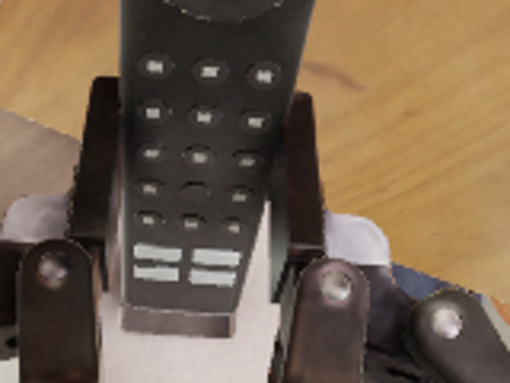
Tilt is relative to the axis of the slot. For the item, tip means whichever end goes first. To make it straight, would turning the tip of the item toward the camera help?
No
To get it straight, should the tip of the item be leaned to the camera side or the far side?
Lean it 7° to the far side.
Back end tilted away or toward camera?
away
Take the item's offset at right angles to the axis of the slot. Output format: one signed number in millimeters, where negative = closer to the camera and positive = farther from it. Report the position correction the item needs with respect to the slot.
-5
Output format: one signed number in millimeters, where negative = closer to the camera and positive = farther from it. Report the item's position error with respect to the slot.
5
